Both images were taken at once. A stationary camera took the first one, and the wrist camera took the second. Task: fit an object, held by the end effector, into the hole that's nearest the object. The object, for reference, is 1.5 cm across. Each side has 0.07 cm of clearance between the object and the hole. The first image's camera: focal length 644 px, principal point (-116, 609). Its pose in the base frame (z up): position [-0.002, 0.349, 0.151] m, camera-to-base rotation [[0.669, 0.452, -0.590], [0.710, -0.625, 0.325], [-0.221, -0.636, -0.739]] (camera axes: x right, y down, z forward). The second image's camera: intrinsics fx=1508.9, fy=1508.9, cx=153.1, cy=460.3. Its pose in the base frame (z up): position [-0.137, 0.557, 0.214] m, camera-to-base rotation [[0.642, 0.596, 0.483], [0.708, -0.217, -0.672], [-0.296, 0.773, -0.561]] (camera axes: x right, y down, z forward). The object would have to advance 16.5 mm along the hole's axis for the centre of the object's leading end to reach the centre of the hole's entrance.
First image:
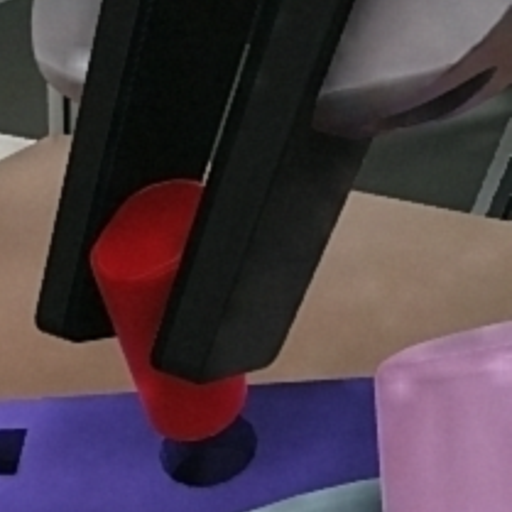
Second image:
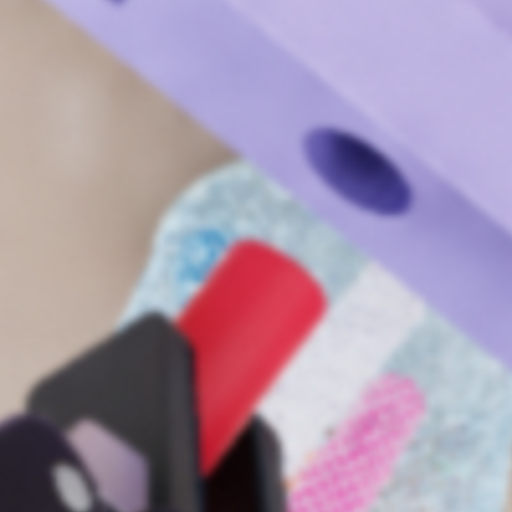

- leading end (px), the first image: (196, 405)
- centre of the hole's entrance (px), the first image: (206, 448)
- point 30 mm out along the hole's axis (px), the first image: (189, 343)
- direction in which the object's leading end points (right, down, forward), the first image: [0.52, 0.28, 0.81]
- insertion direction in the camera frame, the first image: [0.49, 0.33, 0.81]
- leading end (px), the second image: (284, 272)
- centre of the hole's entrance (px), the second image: (356, 173)
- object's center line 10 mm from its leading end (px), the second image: (239, 332)
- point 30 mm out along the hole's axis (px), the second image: (230, 352)
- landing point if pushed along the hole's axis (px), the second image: (351, 176)
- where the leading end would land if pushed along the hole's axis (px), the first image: (204, 455)

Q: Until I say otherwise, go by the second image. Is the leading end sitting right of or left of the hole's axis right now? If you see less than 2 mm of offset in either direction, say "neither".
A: neither

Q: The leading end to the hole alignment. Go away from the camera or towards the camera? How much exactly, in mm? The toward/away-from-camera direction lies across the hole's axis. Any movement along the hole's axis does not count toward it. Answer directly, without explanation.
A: 2 mm towards

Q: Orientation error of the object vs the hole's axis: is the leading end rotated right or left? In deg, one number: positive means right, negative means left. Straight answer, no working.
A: 2
